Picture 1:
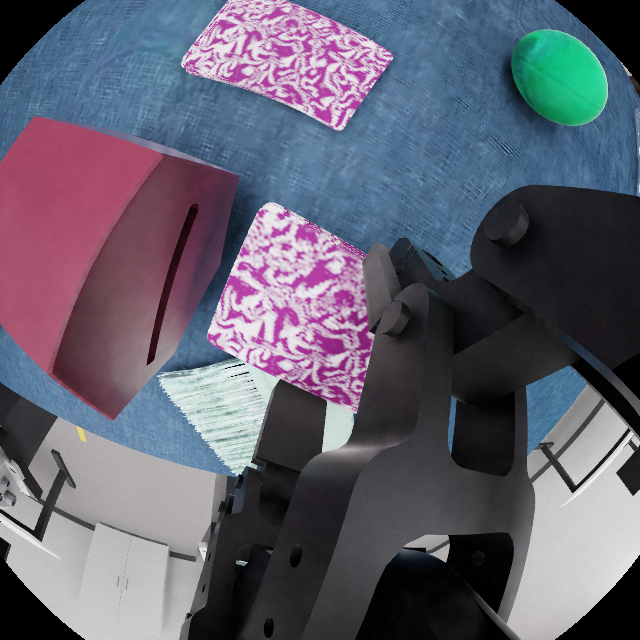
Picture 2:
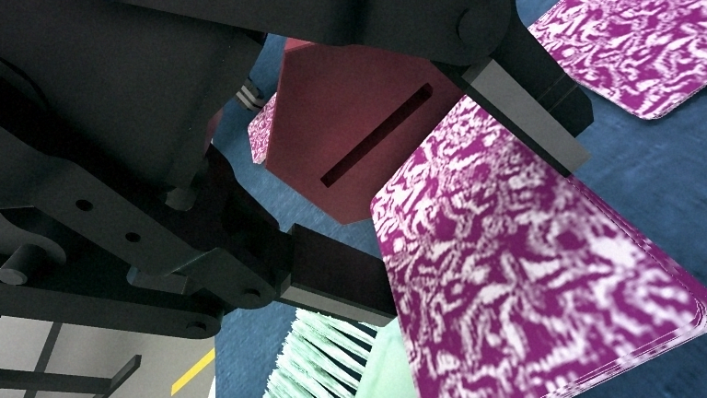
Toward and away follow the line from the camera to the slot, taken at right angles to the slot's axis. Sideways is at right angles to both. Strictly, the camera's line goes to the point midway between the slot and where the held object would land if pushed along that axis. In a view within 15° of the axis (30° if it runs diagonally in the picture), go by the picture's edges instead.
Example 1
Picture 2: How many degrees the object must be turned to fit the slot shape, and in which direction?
11.6° clockwise

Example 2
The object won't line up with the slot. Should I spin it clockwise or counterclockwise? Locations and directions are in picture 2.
Spin it 11.6° clockwise.

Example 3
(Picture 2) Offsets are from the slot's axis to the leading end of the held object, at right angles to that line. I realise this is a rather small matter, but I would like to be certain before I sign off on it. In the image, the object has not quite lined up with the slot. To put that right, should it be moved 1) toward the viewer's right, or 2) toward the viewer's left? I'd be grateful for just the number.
2

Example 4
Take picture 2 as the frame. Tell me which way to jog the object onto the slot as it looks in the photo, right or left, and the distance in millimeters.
Left, 13.0 millimeters

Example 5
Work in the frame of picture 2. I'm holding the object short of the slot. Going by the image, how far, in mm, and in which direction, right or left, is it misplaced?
13.0 mm, right

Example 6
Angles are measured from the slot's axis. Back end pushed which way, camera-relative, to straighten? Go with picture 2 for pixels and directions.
Toward the camera.

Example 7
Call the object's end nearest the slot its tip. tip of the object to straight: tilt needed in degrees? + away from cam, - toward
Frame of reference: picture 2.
+2.8°

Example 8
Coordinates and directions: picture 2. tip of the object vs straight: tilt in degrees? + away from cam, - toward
-2.8°

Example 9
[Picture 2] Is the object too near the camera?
No
